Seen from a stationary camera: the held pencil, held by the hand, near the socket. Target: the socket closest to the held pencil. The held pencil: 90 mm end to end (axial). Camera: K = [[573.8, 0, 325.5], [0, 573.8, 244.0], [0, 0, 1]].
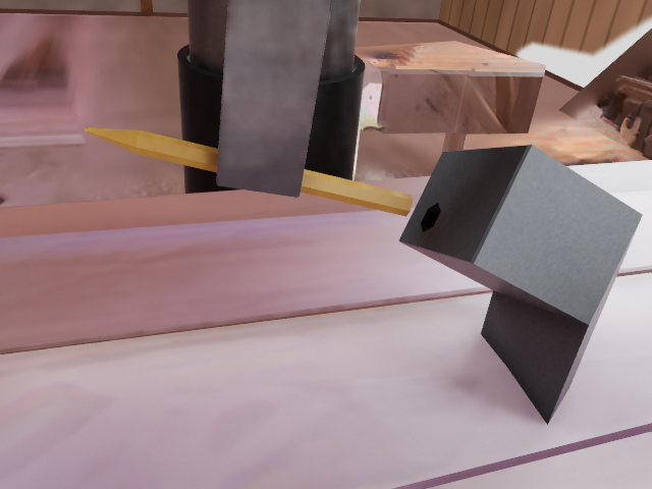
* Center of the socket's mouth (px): (430, 217)
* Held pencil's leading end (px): (408, 205)
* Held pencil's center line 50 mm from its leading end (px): (235, 164)
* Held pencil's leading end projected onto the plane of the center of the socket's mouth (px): (429, 217)
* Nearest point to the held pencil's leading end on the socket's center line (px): (409, 206)
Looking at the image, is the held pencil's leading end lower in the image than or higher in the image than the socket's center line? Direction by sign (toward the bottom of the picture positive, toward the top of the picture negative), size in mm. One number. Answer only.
0
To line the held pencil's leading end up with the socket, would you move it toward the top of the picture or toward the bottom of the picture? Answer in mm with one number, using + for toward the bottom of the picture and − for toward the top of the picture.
0
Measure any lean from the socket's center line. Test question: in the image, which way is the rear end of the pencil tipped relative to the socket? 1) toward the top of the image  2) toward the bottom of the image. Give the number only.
2
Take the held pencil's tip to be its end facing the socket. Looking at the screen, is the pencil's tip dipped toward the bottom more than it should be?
No
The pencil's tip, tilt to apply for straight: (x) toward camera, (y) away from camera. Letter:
y
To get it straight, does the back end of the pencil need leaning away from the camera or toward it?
Toward the camera
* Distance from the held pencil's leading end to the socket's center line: 0 mm
